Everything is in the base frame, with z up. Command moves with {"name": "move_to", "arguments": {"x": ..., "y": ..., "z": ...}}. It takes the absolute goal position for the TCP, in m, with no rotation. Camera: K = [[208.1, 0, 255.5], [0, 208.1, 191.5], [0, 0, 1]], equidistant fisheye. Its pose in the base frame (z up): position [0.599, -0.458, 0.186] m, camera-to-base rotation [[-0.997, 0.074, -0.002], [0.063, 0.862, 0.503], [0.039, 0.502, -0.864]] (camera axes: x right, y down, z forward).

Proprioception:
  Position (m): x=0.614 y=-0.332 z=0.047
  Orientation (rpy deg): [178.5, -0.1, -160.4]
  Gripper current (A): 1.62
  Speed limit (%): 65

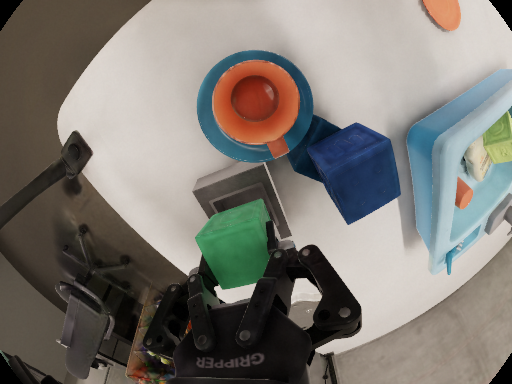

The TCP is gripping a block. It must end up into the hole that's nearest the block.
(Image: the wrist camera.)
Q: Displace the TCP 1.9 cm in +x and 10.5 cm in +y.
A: {"name": "move_to", "arguments": {"x": 0.633, "y": -0.227, "z": 0.047}}
